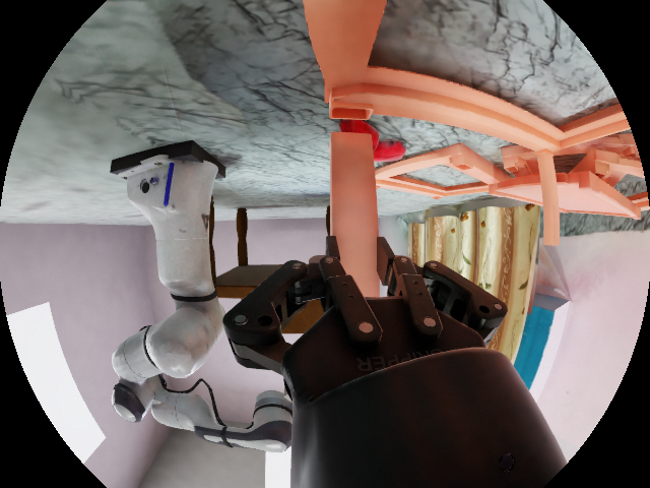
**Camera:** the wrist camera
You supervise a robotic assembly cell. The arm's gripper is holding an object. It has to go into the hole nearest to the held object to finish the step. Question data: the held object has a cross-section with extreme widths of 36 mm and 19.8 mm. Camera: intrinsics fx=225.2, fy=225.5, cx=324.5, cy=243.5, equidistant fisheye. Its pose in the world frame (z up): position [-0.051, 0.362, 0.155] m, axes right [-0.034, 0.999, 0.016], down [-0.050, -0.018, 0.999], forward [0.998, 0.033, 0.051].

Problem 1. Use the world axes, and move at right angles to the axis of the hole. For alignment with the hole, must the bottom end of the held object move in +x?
yes

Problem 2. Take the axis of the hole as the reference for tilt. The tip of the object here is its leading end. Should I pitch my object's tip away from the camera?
No.

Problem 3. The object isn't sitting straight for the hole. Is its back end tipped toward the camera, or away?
Toward

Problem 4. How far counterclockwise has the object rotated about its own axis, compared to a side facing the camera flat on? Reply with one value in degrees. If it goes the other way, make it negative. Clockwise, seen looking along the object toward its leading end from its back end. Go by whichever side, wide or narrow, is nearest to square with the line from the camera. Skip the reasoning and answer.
-10

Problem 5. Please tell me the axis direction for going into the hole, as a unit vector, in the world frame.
[0.00, 0.00, -1.00]

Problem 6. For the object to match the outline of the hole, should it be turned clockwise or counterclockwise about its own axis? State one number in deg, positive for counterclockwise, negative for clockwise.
1

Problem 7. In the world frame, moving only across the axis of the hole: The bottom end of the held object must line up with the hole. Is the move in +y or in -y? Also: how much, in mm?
+y, 3.3 mm

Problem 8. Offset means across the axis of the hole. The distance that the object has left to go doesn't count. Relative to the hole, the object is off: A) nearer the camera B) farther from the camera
A
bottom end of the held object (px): (350, 138)
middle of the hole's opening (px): (350, 113)
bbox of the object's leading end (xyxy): [329, 131, 372, 145]
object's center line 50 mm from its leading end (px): (352, 189)
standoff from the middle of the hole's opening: 31.0 mm
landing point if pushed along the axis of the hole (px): (348, 109)
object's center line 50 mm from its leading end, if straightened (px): (352, 192)
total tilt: 10°
